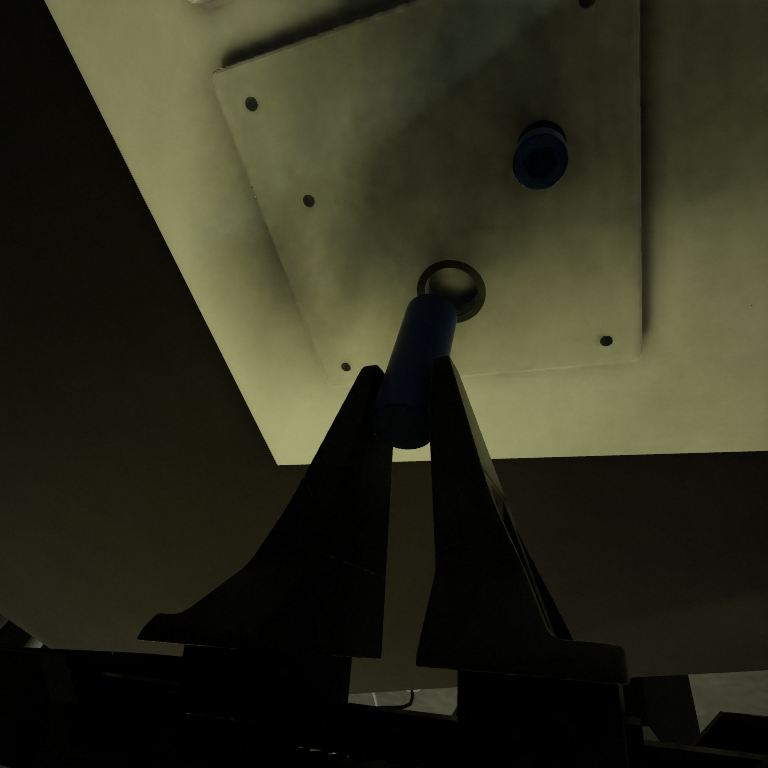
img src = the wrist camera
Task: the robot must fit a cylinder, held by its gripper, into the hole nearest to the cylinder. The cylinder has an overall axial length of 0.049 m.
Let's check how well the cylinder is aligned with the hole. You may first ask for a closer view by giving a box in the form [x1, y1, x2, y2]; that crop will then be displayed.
[310, 230, 530, 450]
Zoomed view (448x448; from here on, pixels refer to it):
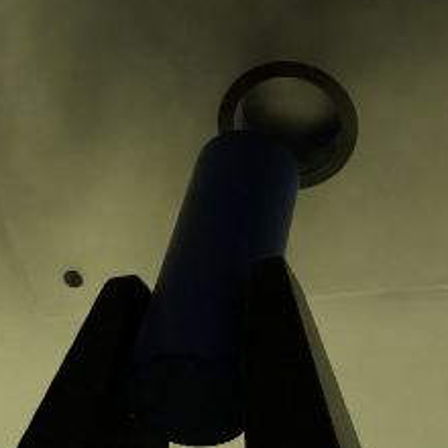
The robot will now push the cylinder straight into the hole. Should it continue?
Not yet. Swing the cylinder's back end 3° left and 6° toward the camera, pivoting on its leading end. Shift the cylinder 3.5 mm right and 4.0 mm toward the camera. Then guide it straight in.
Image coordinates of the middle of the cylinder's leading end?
[247, 173]
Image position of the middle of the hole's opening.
[286, 128]
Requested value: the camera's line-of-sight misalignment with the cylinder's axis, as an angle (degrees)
35°
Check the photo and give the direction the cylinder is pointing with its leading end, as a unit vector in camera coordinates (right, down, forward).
[0.22, -0.66, 0.72]
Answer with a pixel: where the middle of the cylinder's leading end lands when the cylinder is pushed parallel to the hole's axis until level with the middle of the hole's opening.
[258, 142]
